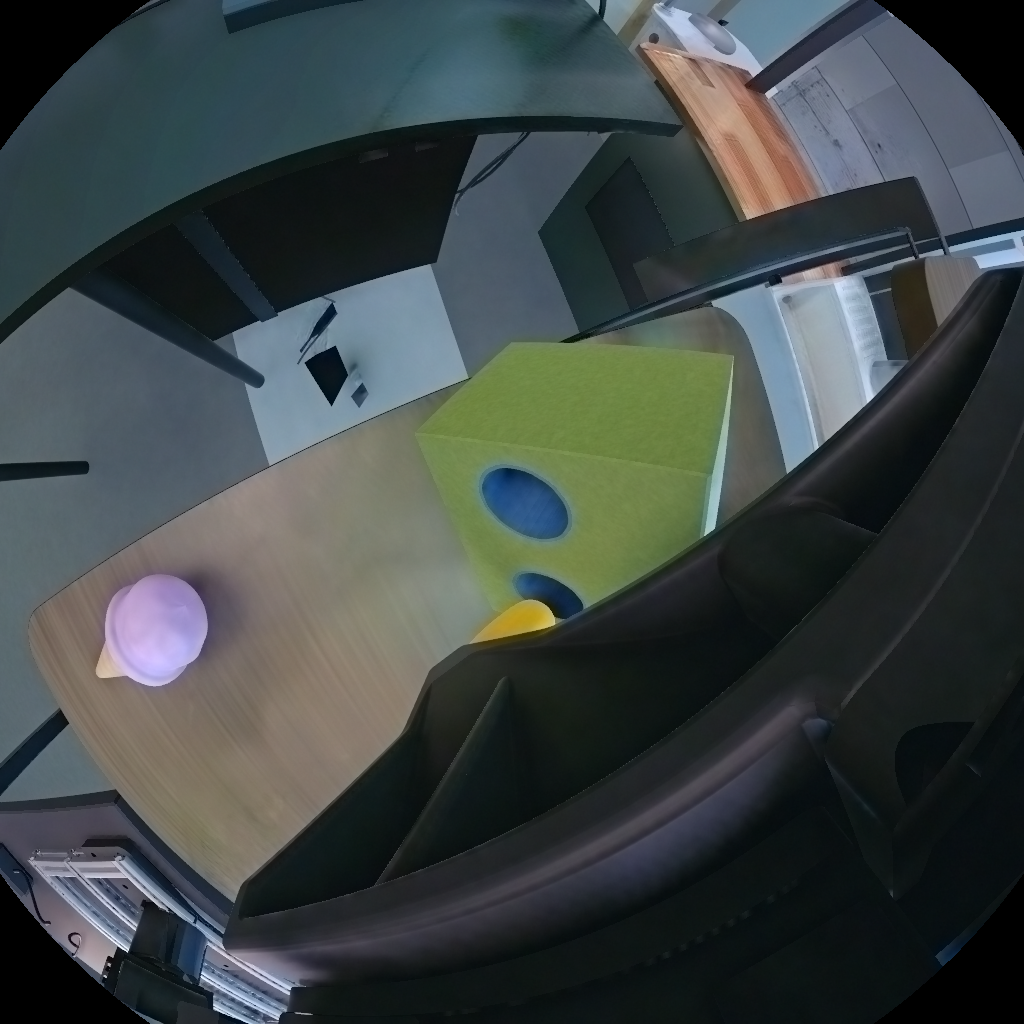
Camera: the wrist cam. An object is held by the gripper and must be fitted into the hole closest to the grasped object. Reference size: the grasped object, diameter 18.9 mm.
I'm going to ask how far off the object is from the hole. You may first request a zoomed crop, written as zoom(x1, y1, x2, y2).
zoom(490, 530, 610, 650)
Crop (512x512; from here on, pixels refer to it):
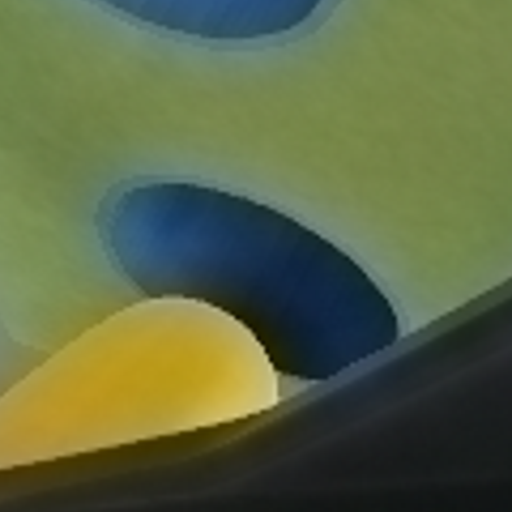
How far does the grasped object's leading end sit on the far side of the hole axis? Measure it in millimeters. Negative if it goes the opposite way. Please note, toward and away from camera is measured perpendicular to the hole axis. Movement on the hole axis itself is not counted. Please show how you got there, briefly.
Leading end at (226, 328), hole at (251, 287)
Gap along the axis ≈ 1.5 mm
Pushed straight in, it lands at (237, 309)
Its miss has a component of 25.7 px further from the camera
Scale that way ≈ 7.26 px/mm
Offset = 25.7 / 7.26 = 3.5 mm
Answer: 3.5
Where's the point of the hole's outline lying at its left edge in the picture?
(109, 212)
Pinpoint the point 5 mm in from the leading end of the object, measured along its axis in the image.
(183, 387)
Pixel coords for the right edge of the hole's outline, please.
(393, 361)
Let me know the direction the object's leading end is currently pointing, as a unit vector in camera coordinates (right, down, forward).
[0.56, -0.63, 0.54]
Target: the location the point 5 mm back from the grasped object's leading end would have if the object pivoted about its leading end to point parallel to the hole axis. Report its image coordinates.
(192, 392)
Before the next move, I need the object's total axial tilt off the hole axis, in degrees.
7 degrees
